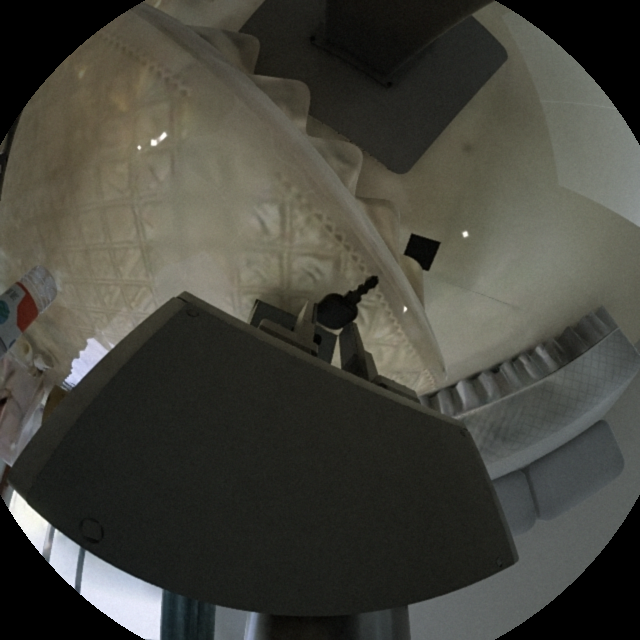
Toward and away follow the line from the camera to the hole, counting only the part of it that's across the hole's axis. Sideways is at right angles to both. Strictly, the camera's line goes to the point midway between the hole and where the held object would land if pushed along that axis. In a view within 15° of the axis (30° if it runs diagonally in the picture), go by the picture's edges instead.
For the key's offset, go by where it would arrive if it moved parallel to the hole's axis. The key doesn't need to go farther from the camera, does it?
No, it doesn't.

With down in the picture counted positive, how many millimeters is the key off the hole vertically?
-2.7 mm

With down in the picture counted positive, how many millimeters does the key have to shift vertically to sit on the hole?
2.7 mm

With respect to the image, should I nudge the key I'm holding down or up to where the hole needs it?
down

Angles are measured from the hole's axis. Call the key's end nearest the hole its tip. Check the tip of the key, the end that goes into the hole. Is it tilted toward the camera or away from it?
Toward the camera

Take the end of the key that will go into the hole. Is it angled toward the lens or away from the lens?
Toward the lens

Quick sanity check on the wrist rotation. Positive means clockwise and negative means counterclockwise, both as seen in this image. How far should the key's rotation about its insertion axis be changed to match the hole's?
-7.0°

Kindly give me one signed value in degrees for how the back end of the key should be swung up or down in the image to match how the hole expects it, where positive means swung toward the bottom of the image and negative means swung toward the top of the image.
+4.2°
